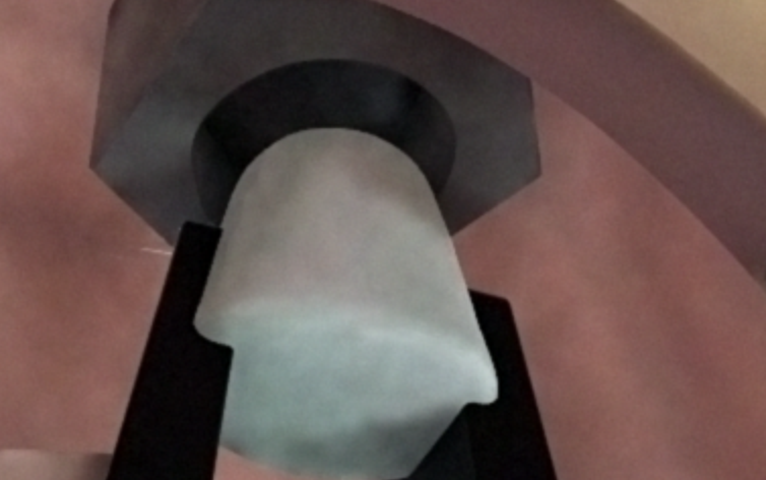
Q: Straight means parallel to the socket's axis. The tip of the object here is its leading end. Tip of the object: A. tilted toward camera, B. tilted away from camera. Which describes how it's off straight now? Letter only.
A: B
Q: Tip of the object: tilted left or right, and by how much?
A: Right by 6°
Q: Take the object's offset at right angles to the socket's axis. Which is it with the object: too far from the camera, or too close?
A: Too far from the camera, 3 mm.
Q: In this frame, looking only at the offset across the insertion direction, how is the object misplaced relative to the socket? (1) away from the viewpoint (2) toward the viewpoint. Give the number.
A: 1
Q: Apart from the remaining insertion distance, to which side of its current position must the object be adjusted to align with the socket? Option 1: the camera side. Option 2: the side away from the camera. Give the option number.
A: 1
